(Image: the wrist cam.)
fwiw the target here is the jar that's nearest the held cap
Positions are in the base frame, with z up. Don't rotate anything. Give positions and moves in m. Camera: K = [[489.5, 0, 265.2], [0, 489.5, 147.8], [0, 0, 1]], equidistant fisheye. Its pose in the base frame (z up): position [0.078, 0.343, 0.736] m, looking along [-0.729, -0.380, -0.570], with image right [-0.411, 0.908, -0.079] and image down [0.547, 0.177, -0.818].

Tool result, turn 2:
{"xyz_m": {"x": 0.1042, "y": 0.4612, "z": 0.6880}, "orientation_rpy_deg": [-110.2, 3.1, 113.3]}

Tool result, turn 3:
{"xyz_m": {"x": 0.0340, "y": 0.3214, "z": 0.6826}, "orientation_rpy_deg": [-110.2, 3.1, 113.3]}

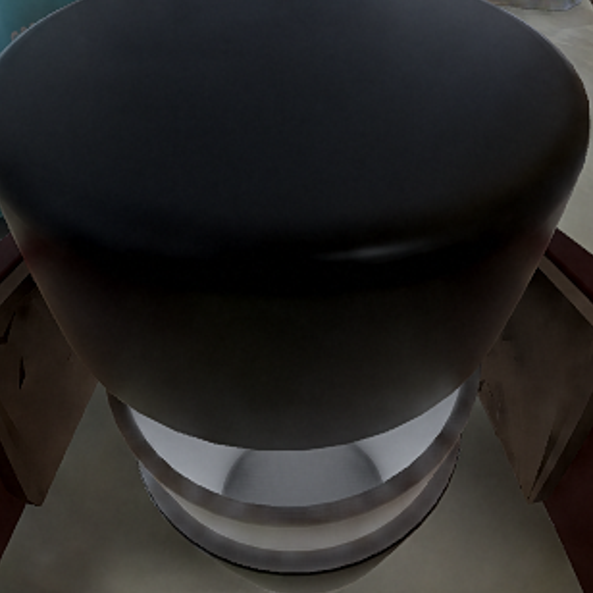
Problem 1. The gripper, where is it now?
{"x": 0.0340, "y": 0.3214, "z": 0.6826}
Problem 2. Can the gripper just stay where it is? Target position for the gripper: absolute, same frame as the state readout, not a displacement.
{"x": 0.0340, "y": 0.3214, "z": 0.6826}
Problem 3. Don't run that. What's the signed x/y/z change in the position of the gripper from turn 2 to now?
{"x": -0.0702, "y": -0.1398, "z": -0.0054}
